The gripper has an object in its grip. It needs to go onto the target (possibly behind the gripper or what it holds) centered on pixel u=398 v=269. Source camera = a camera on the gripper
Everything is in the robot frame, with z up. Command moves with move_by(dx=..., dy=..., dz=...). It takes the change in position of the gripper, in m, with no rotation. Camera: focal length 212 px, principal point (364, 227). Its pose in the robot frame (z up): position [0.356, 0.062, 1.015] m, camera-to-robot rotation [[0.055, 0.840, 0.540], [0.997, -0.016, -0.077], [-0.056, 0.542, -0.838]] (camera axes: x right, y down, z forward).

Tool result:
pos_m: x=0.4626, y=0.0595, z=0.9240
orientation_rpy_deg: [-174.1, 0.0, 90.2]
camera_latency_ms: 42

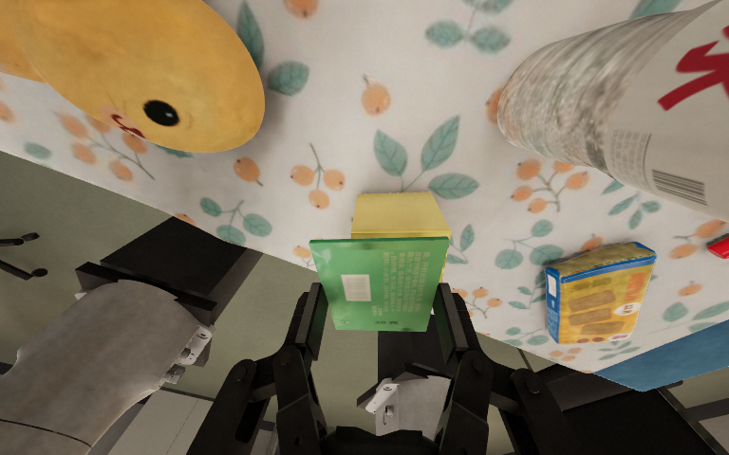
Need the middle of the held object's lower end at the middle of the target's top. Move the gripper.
move_by(dx=0.0124, dy=0.0155, dz=-0.0329)
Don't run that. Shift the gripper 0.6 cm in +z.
move_by(dx=0.0000, dy=0.0000, dz=0.0060)
